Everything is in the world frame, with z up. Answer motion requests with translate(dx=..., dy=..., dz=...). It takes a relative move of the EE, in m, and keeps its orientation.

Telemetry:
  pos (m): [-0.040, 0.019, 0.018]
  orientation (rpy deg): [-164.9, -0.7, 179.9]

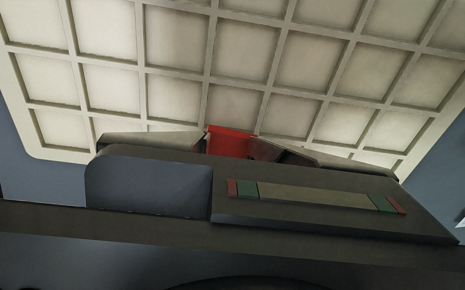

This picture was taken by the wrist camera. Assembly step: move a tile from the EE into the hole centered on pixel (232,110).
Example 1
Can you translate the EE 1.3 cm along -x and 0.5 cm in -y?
translate(dx=-0.013, dy=-0.005, dz=0.000)

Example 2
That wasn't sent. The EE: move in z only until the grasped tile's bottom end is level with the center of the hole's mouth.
translate(dx=0.000, dy=0.000, dz=-0.010)
